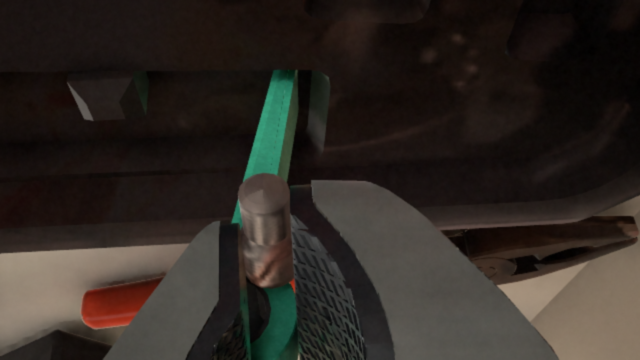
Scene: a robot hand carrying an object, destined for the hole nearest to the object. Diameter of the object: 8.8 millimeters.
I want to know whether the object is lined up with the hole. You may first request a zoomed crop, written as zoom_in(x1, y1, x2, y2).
zoom_in(190, 140, 410, 360)
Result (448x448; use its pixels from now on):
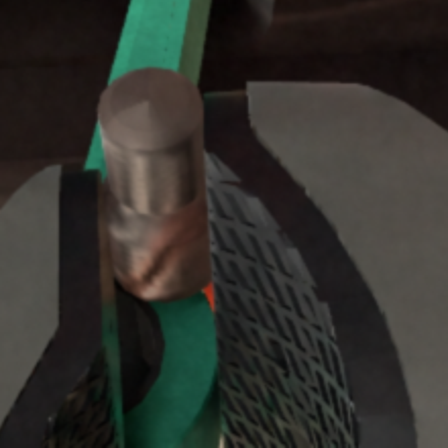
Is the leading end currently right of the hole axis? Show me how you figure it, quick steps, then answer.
Leading end at (167, 259), hole at (81, 348)
Gap along the axis ≈ 0.8 mm
Pushed straight in, it lands at (167, 264)
Its miss has a component of 99.7 px right
Scale that way ≈ 12.97 px/mm
Offset = 99.7 / 12.97 = 7.7 mm
Final answer: yes
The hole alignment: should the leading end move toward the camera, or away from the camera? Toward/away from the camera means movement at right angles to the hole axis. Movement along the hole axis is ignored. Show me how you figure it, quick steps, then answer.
Leading end at (167, 259), hole at (81, 348)
Gap along the axis ≈ 0.8 mm
Pushed straight in, it lands at (167, 264)
Its miss has a component of 66.3 px away from the camera
Scale that way ≈ 11.8 px/mm
Offset = 66.3 / 11.8 = 5.6 mm
Final answer: toward
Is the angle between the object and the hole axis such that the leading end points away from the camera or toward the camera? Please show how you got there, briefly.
If it were straight, the object would be seen about 26° from end-on
It's seen about 32° from end-on
Its back end leans 32 - 26 = 6° away from the camera, so its leading end points toward the camera
Final answer: toward
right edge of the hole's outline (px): (154, 334)
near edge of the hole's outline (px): (92, 418)
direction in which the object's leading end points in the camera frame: [0.00, 0.63, 0.78]
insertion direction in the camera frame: [-0.01, 0.55, 0.84]
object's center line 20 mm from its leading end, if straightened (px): (152, 126)
